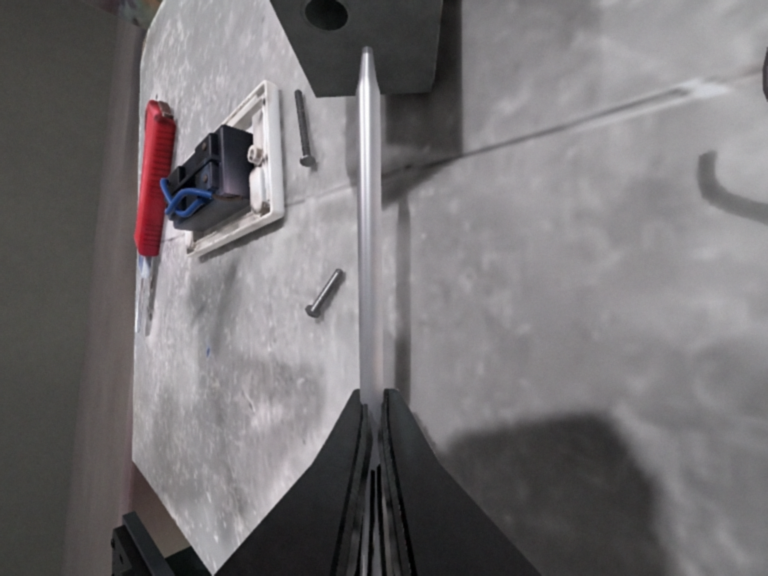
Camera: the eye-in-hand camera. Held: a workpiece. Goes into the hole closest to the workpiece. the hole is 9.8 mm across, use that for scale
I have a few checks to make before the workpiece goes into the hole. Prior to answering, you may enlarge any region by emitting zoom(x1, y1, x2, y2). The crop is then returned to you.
zoom(260, 0, 460, 200)
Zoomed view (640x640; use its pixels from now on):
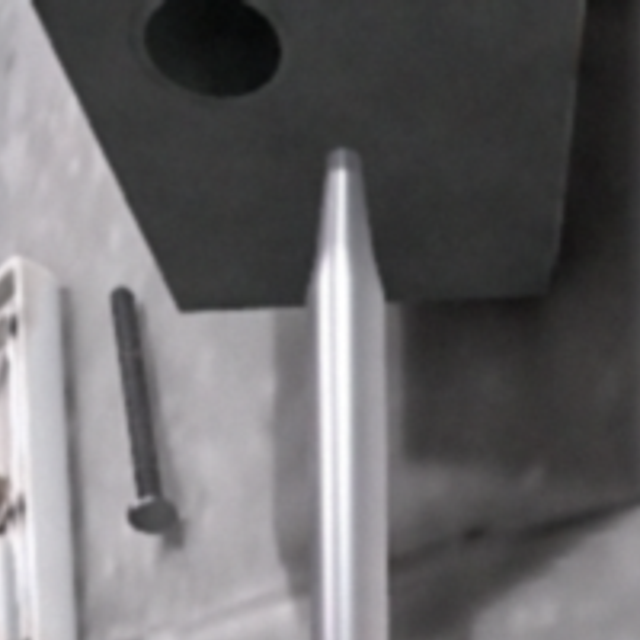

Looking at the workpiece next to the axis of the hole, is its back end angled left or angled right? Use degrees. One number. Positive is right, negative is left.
1

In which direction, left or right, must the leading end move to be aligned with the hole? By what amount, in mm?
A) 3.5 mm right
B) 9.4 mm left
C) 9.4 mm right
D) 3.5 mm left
B

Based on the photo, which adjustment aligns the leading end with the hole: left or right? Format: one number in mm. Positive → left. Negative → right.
9.4

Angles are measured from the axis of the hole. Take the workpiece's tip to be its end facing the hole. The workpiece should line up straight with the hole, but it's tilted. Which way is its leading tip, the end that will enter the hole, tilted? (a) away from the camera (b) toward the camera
b

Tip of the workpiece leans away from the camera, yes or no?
No
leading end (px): (343, 158)
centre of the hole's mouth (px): (213, 47)
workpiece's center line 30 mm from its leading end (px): (348, 573)
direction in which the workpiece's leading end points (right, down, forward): [-0.01, -1.00, -0.05]
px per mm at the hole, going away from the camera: 10.8
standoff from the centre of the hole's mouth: 7.5 mm
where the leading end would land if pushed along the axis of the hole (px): (342, 57)
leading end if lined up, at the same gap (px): (213, 149)
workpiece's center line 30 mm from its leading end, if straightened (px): (346, 564)
